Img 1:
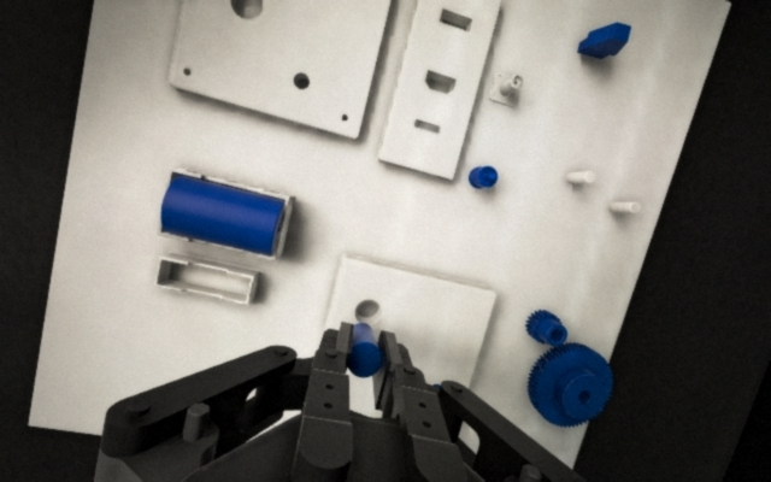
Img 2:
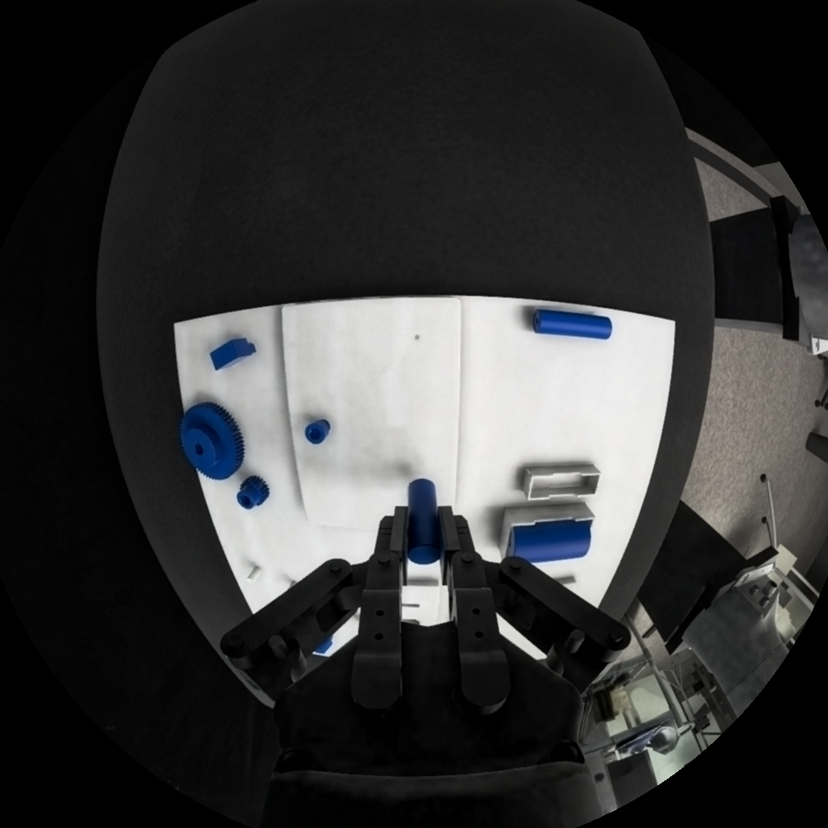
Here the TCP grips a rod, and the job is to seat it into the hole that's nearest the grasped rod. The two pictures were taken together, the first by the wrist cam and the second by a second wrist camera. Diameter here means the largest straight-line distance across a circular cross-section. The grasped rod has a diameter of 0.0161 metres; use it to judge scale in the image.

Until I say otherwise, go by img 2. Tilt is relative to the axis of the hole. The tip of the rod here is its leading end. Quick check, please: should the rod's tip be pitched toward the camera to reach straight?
No
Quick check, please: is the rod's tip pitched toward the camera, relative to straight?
Yes
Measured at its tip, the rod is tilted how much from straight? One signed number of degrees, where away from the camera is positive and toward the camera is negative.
-10°
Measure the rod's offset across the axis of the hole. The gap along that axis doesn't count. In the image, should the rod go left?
Yes
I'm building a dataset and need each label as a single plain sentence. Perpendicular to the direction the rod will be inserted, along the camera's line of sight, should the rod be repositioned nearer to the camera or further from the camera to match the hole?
It should be repositioned further from the camera.
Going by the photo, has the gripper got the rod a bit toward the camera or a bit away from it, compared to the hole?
A bit toward the camera, 10.8 mm.
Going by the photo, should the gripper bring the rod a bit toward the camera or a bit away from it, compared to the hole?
A bit away from the camera, 10.8 mm.
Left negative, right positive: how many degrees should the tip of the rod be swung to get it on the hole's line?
4°
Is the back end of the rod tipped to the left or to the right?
right
